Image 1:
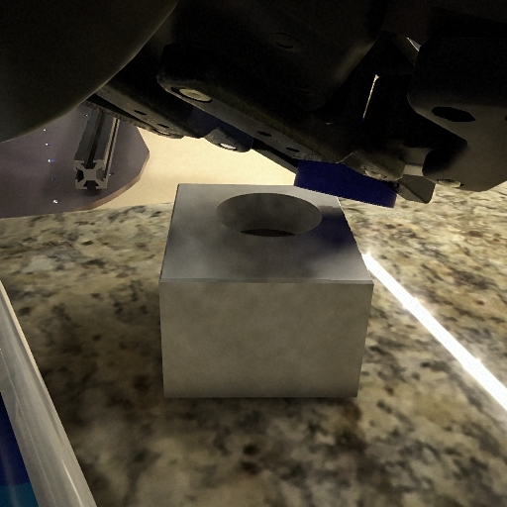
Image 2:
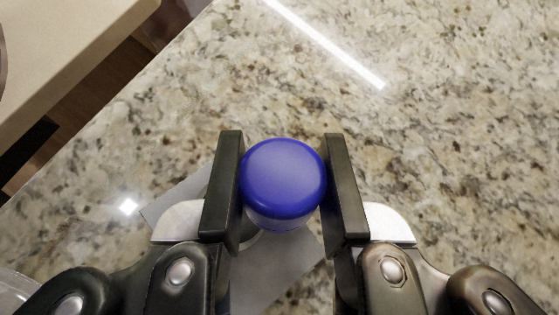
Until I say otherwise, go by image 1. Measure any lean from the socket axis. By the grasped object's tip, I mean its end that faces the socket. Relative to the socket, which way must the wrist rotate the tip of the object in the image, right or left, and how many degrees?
Right, 9 degrees
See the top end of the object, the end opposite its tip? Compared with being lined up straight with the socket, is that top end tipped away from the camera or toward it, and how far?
Away from the camera, 22 degrees.
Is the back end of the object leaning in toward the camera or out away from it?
away
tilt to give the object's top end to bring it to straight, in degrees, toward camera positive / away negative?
+22°
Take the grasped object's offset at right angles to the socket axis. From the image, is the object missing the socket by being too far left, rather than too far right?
No
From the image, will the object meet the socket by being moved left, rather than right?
Yes
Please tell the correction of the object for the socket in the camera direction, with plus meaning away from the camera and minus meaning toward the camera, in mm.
+3.3 mm
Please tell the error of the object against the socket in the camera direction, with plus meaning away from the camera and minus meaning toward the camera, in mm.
-3.3 mm
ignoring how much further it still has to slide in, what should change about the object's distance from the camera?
make it farther
